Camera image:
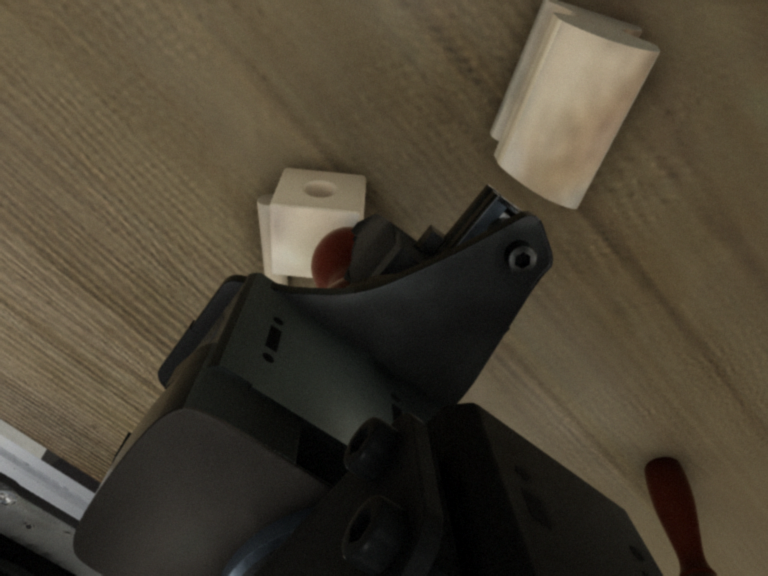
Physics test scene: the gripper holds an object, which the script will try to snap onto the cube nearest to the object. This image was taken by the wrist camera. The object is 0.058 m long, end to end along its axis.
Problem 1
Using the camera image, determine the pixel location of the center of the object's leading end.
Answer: (348, 258)
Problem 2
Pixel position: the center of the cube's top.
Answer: (313, 246)
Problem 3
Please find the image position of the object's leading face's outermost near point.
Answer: (355, 225)
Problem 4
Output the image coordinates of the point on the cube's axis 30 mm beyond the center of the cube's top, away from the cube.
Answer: (297, 299)
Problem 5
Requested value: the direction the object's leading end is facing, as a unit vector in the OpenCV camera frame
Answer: [-0.13, -0.41, 0.90]
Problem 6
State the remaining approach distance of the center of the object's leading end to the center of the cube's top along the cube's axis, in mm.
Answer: 10.1 mm
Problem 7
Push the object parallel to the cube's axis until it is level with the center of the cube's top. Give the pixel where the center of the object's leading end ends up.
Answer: (351, 241)
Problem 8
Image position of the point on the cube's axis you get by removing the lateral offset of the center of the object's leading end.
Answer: (308, 262)
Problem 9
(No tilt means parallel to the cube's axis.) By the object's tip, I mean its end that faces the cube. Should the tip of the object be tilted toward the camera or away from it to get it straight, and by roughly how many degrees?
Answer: Toward the camera, 15°
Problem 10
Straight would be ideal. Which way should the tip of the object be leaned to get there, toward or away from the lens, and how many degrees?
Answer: Toward the lens, 15°
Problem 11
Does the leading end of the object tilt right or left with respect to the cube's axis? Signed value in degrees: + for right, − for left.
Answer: -8
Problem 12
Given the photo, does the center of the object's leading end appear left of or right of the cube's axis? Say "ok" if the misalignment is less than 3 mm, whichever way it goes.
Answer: Right
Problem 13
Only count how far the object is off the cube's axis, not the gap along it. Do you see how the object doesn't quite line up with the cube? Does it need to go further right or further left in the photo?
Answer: It needs to go further left.
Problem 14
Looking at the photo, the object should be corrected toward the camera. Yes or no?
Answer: No
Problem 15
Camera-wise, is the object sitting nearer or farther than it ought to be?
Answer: nearer
